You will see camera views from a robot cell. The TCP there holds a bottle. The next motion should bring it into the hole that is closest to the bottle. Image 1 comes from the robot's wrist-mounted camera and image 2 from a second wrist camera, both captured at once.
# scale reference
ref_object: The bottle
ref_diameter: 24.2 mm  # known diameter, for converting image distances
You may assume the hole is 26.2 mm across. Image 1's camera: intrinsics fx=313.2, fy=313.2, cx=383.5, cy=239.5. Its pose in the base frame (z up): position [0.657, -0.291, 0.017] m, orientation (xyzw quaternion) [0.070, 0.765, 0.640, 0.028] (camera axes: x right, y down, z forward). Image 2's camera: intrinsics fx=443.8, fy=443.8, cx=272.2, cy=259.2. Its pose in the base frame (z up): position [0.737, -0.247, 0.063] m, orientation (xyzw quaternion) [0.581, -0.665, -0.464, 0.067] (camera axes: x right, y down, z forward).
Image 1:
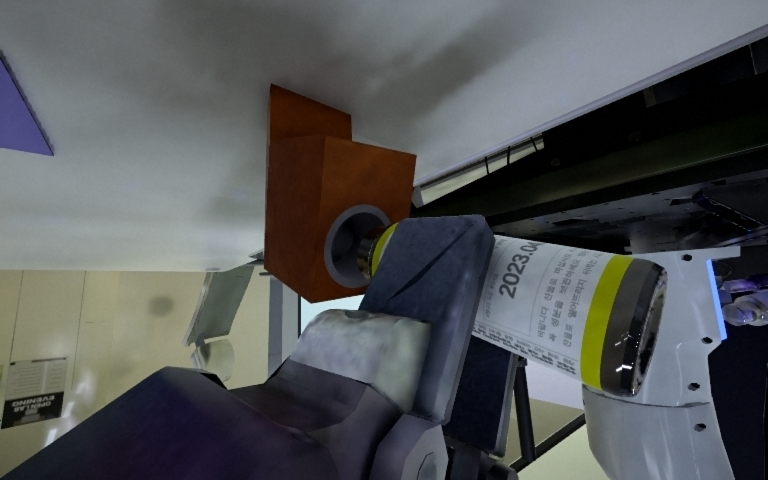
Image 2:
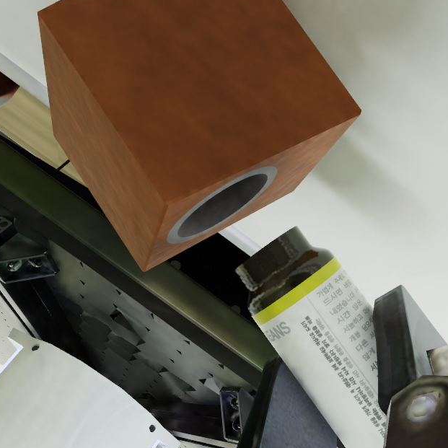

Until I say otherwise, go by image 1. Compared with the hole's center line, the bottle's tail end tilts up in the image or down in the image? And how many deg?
Up, 2.7°
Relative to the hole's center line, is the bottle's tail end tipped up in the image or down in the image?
Up
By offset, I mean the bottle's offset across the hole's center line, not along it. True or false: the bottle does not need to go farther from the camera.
False
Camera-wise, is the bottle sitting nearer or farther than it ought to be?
nearer
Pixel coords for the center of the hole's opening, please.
(361, 247)
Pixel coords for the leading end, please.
(379, 253)
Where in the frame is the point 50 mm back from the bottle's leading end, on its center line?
(531, 297)
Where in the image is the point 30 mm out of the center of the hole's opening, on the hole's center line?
(420, 268)
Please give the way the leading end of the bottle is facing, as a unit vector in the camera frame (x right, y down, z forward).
[-0.66, -0.16, 0.73]
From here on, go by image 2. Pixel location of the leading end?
(266, 248)
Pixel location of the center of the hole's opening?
(223, 206)
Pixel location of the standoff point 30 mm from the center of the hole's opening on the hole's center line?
(292, 308)
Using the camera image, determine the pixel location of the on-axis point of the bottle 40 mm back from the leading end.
(366, 386)
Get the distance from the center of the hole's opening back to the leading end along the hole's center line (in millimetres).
14.7 mm
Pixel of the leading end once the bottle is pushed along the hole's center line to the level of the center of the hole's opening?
(231, 197)
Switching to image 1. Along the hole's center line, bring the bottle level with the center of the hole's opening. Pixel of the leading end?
(353, 244)
